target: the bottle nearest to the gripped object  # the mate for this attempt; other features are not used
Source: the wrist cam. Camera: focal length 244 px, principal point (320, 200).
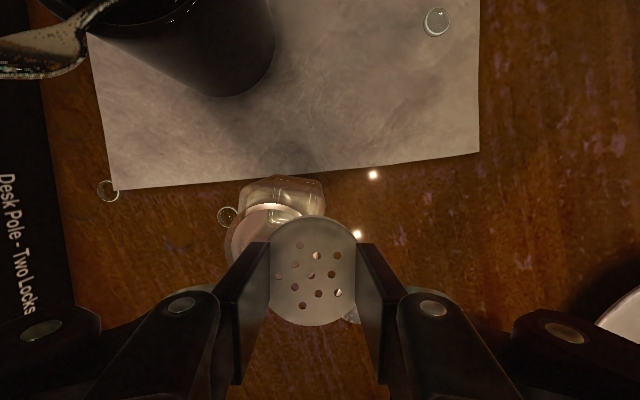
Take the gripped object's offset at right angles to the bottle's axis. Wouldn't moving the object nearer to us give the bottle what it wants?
Yes
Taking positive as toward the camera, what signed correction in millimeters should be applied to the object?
+1.9 mm
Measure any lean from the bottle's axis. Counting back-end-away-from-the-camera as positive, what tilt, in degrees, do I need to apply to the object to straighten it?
6 degrees
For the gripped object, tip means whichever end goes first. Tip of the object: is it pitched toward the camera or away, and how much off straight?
Away, 6°
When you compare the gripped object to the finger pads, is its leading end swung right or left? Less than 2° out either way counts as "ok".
ok
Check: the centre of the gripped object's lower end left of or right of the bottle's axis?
Right
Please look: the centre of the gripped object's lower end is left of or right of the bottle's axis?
Right
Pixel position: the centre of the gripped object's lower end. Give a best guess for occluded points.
(312, 265)
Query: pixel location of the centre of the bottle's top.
(271, 248)
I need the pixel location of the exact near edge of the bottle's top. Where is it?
(281, 203)
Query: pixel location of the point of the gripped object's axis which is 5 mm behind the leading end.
(311, 269)
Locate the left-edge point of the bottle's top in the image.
(224, 238)
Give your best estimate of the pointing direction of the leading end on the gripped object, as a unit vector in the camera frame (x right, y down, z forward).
[-0.02, -0.05, 1.00]
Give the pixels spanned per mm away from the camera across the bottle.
2.4
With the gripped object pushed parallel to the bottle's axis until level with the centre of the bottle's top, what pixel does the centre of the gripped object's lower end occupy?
(312, 262)
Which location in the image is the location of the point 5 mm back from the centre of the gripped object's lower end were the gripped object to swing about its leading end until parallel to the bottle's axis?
(311, 271)
